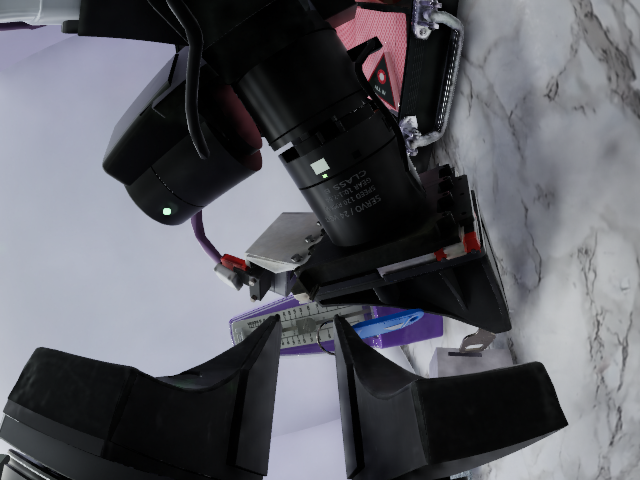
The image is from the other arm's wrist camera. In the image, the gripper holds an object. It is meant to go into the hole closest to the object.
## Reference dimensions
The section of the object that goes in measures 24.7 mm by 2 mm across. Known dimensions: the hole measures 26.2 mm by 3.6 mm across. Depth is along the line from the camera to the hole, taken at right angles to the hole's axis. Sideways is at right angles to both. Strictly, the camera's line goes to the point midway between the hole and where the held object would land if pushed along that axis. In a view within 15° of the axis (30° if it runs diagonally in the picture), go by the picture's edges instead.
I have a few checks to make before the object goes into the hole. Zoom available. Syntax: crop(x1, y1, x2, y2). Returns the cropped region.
crop(420, 300, 520, 400)
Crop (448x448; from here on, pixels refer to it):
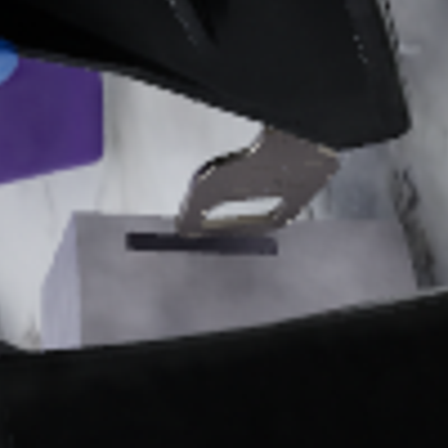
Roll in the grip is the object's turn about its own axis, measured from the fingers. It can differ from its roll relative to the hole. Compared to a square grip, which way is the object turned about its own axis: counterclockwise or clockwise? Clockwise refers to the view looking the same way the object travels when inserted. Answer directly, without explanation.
counterclockwise
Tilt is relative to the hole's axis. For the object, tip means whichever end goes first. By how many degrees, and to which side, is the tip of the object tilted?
5° to the left
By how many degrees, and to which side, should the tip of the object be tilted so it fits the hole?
5° to the right
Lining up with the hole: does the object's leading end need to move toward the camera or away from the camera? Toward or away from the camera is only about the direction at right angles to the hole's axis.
toward
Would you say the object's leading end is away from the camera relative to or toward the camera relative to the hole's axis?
away
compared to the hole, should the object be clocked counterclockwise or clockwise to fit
clockwise
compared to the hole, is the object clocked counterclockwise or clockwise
counterclockwise
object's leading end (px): (228, 230)
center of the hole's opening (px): (202, 244)
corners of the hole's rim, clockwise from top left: (125, 232), (275, 237), (278, 255), (127, 250)
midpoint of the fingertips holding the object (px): (312, 120)
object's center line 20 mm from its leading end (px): (279, 154)
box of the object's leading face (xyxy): [170, 220, 284, 240]
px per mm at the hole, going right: 5.9
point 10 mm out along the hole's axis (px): (221, 207)
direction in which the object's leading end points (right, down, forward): [-0.05, 0.81, 0.59]
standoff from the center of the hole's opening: 2.5 mm
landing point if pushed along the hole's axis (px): (223, 239)
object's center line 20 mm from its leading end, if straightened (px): (267, 153)
